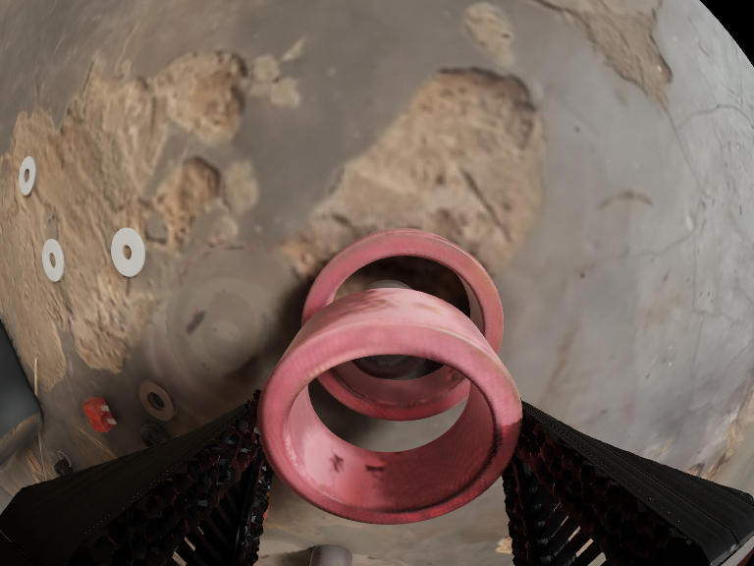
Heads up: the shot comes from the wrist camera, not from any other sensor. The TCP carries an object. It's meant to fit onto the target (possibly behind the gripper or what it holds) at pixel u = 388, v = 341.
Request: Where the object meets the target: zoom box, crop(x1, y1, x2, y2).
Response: crop(210, 220, 520, 530)
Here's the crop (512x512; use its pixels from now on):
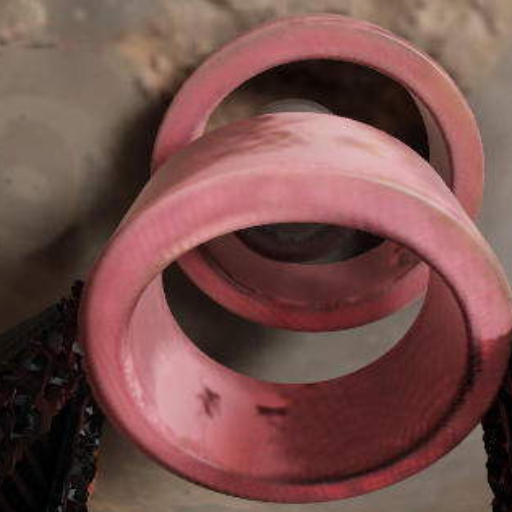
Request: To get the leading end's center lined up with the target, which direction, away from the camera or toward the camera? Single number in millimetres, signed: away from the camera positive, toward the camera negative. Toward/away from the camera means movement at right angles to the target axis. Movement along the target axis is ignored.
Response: -16.5
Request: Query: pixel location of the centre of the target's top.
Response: (293, 201)
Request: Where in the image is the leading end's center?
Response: (295, 282)
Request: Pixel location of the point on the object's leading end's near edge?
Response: (292, 110)
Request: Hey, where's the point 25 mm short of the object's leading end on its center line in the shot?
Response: (296, 362)
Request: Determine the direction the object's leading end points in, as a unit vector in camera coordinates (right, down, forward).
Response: [0.03, -0.23, 0.97]
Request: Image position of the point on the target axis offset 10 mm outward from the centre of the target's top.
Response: (294, 223)
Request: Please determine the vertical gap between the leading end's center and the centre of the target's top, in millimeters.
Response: 2.6 mm
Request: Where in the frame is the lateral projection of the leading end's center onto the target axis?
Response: (293, 206)
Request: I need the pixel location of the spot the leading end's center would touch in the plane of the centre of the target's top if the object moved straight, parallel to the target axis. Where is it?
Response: (295, 275)
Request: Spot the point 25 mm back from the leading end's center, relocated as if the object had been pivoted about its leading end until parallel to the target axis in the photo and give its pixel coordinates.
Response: (296, 362)
